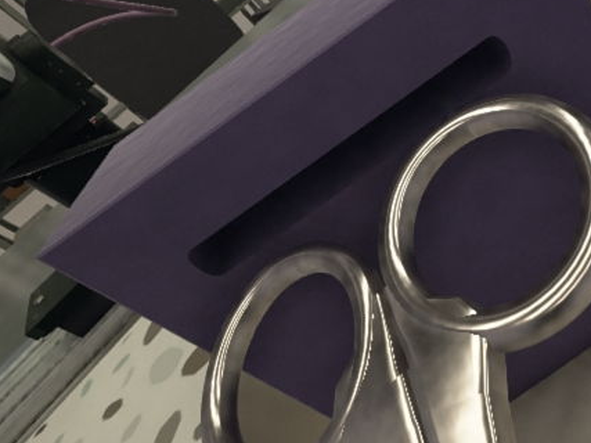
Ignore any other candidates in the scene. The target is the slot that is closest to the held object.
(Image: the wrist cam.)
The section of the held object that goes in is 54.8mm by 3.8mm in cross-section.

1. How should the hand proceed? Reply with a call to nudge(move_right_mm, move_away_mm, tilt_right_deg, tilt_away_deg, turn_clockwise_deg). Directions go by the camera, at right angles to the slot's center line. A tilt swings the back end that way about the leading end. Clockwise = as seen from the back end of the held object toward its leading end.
nudge(0.5, 0.2, -2, -10, 7)
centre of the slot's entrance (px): (350, 160)
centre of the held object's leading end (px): (357, 198)
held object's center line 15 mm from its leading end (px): (387, 290)
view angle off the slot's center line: 29 degrees
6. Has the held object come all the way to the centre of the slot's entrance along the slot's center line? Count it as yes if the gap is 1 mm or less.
no
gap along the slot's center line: 10.6 mm
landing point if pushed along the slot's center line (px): (347, 160)
